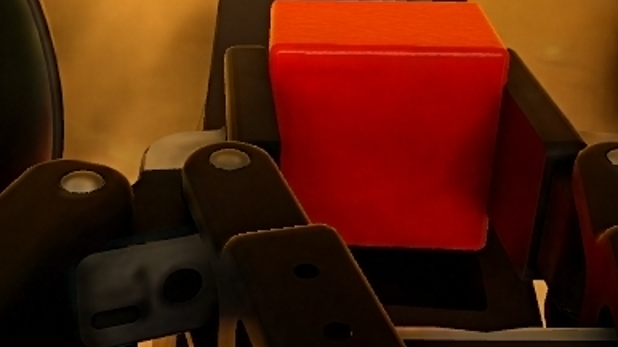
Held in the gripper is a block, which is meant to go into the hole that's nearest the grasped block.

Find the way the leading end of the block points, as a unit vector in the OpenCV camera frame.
[0.01, 0.92, 0.40]
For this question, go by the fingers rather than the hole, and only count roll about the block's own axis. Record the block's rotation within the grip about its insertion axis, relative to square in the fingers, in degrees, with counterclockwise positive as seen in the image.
-4.2°
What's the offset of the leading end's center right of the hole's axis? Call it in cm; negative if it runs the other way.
+0.1
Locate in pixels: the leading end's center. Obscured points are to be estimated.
(368, 211)
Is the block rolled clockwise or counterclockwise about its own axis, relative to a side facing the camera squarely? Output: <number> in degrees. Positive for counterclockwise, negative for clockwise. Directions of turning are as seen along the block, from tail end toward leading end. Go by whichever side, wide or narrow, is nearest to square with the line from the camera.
+6.4
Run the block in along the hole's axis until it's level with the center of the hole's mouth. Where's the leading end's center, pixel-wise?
(363, 237)
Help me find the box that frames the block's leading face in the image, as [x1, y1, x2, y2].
[264, 175, 485, 253]
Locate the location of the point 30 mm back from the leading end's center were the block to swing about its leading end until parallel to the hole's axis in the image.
(391, 78)
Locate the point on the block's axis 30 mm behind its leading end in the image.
(379, 52)
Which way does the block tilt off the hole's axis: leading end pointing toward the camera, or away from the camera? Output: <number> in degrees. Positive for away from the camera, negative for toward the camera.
-15.9
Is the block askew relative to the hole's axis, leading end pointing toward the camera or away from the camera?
Toward
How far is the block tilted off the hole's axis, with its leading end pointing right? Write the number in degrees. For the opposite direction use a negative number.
+4.7
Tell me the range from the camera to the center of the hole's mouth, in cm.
17.9 cm
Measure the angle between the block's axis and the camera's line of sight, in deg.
60.8°
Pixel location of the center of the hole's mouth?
(360, 236)
